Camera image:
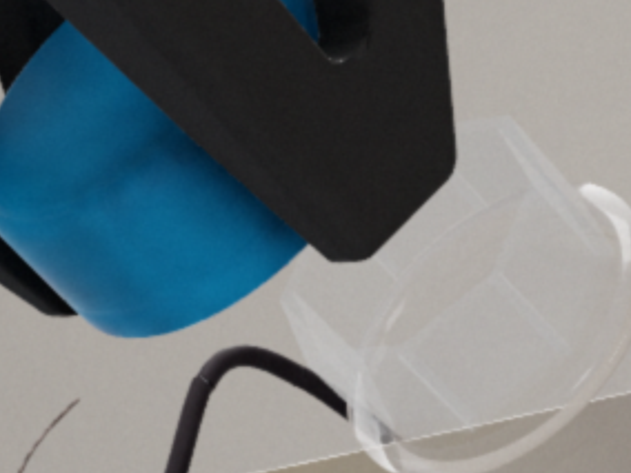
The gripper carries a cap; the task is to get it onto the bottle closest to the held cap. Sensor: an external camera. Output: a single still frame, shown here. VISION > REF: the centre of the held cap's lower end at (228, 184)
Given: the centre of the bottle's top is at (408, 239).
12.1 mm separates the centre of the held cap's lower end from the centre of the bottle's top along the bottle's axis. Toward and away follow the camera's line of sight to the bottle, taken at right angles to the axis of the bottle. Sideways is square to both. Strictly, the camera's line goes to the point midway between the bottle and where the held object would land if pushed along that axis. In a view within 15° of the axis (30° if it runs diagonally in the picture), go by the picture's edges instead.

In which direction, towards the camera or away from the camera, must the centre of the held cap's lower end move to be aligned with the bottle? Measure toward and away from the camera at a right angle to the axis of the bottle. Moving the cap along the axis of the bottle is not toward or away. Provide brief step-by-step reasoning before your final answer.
Lower end at (228, 184), bottle at (408, 239)
Gap along the axis ≈ 12.1 mm
Pushed straight on, it lands at (314, 271)
Its miss has a component of 43.0 px away from the camera
Scale that way ≈ 6.45 px/mm
Offset = 43.0 / 6.45 = 6.7 mm
=> towards
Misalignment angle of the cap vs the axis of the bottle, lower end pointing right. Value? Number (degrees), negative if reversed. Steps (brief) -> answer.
Lower end at (228, 184)
10 mm back along its center line: (153, 106)
If it were straight, that would be at (151, 109)
The difference has a component of 2.6 px right
At about 12.33 px/mm, that's 2.6 / 12.33 = 0.2 mm
Its top leans asin(0.2 / 10) = 1° that way, so its lower end points left
=> -1
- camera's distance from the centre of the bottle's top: 22.1 cm
